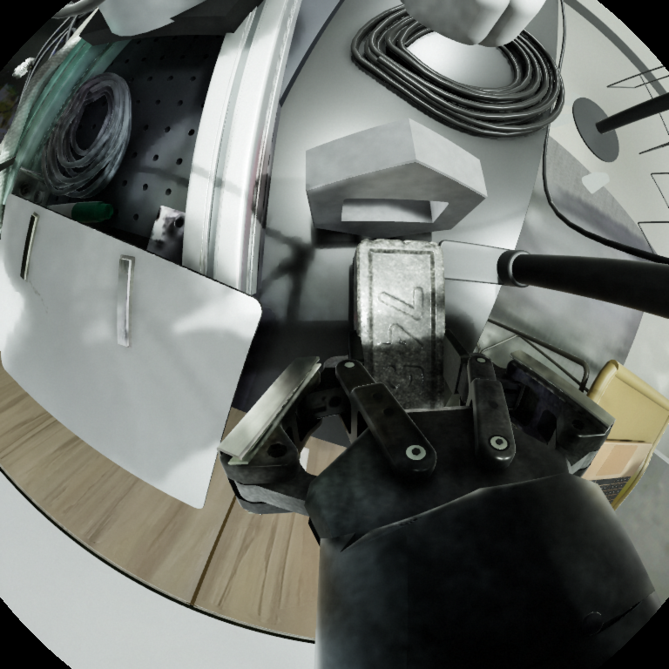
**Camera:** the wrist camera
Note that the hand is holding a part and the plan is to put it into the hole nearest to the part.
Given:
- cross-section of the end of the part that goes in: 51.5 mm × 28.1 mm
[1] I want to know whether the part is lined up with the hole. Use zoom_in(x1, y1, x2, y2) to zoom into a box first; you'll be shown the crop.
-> zoom_in(260, 190, 550, 480)
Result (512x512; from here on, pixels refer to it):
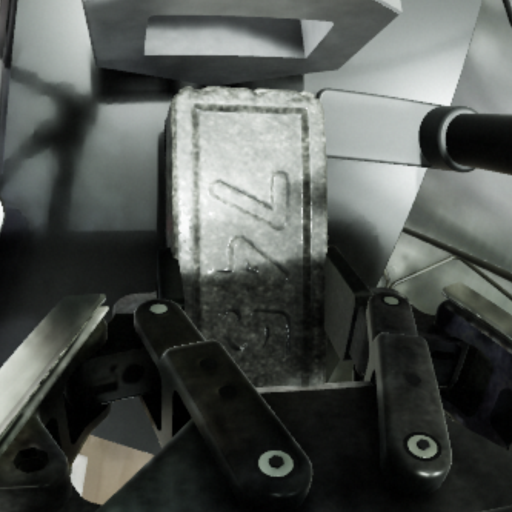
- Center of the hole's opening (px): x=235, y=37
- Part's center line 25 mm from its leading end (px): x=243, y=167
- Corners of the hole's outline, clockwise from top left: x=145, y=15, x=337, y=22, x=306, y=58, x=143, y=55
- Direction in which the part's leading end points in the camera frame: [-0.02, -1.00, -0.02]
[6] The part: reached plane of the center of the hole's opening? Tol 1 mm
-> No
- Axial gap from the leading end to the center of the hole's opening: 8.3 mm
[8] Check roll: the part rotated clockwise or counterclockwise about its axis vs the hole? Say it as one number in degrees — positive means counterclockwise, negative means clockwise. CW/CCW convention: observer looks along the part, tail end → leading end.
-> 0
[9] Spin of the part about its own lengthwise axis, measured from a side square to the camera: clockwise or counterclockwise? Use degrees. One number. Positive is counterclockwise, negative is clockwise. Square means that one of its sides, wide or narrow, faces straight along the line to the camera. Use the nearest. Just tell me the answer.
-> -12
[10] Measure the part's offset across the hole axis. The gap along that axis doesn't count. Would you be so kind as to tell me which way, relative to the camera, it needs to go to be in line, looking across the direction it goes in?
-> Toward the camera
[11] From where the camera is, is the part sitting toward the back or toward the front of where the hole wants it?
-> back
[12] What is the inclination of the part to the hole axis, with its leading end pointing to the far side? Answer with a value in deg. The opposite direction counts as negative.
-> 0
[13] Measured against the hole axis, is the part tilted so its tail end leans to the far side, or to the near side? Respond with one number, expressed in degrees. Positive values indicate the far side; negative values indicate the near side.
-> 0
